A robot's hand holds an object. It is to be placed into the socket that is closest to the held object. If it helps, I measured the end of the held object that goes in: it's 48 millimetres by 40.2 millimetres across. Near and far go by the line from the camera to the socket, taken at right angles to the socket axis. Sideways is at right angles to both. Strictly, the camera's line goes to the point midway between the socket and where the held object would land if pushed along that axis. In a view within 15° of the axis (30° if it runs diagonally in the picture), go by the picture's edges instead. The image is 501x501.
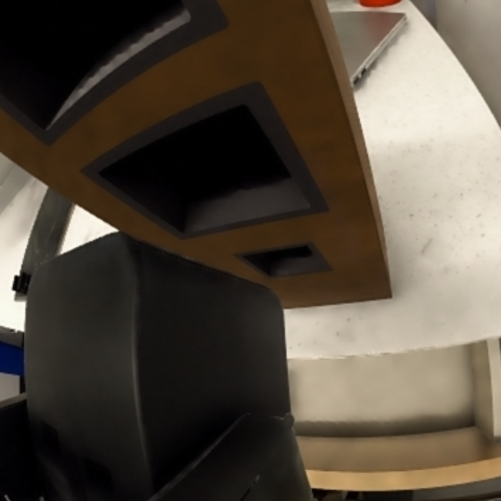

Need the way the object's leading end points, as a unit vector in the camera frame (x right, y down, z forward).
[-0.08, -0.95, 0.30]
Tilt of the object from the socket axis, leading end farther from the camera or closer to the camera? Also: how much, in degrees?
closer, 4 deg
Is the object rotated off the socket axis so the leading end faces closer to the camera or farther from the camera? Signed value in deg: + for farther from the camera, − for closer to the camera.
-4
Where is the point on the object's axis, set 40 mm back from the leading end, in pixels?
x=155, y=459
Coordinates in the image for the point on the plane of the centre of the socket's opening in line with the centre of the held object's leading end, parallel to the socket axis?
x=171, y=170
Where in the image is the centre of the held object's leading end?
x=146, y=273
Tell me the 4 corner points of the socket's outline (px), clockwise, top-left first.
x=96, y=172, x=246, y=102, x=311, y=207, x=183, y=234
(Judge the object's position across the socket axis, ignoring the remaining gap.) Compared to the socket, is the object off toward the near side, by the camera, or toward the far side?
Toward the near side, 4.6 mm.
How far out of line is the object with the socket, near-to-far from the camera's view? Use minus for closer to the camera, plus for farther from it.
-4.6 mm
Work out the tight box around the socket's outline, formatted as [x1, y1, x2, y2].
[96, 102, 311, 234]
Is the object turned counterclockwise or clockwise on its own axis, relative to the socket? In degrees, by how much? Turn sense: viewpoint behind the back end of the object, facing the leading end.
counterclockwise, 1 deg
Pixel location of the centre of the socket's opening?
x=202, y=187
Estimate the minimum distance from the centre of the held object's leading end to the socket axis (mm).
10.7 mm
